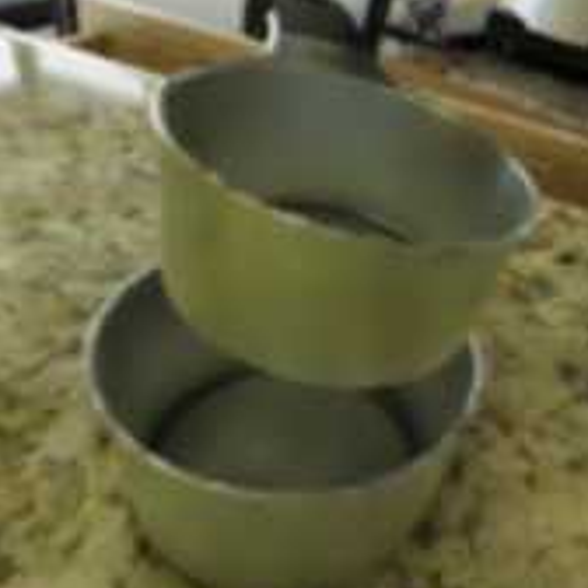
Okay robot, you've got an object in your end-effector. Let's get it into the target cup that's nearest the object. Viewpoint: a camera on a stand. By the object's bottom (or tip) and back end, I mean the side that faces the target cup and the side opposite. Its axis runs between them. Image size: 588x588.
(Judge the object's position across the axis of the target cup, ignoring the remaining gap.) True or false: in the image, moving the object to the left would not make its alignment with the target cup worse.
True
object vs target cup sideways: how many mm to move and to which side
5 mm, left
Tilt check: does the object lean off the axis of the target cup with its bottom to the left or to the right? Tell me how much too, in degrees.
Left, 6°
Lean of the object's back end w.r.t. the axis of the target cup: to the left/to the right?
Right
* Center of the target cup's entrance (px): (299, 335)
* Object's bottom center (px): (326, 282)
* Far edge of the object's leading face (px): (331, 208)
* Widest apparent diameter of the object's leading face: 312 px
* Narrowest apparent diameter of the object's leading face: 180 px
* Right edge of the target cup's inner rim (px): (476, 349)
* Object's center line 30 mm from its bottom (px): (357, 158)
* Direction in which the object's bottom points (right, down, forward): [-0.30, 0.78, 0.55]
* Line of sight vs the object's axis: 55°
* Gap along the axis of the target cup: 15 mm
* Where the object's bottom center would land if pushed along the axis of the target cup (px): (320, 333)
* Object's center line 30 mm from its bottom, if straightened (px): (340, 155)
